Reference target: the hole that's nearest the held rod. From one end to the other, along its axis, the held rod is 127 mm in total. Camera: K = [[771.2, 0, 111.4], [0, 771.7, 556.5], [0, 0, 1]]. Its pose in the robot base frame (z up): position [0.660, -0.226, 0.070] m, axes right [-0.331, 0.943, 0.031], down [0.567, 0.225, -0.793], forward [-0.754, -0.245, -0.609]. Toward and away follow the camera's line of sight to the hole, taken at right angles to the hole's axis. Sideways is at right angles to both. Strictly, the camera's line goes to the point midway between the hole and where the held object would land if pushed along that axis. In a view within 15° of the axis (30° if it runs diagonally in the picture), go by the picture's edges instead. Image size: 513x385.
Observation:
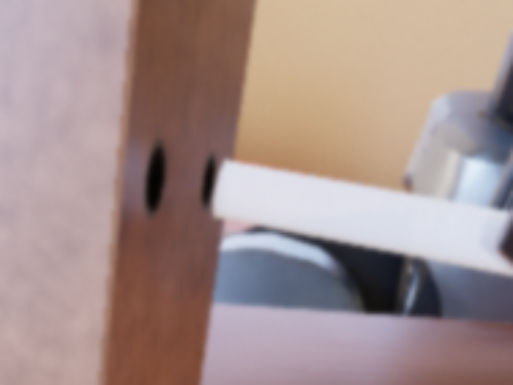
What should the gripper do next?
Swing the held rod's tail end 4° toward the top of the picture, pivoting on its leading end. Then guide it straight in.
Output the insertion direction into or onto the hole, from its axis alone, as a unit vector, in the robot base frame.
[0.00, -1.00, 0.00]
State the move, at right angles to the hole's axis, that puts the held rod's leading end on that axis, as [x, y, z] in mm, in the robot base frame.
[0.2, 0.0, 0.2]
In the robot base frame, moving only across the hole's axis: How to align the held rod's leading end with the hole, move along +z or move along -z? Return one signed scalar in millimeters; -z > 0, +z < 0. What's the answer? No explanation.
-0.2
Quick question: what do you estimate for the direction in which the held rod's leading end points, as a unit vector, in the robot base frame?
[0.00, -1.00, 0.07]
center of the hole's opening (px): [155, 180]
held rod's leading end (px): [220, 188]
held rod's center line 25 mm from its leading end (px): [476, 237]
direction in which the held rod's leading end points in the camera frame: [-0.94, -0.28, 0.20]
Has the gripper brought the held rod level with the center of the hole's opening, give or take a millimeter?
no
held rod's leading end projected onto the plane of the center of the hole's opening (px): [156, 181]
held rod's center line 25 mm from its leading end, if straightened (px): [483, 217]
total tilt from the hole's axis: 4°
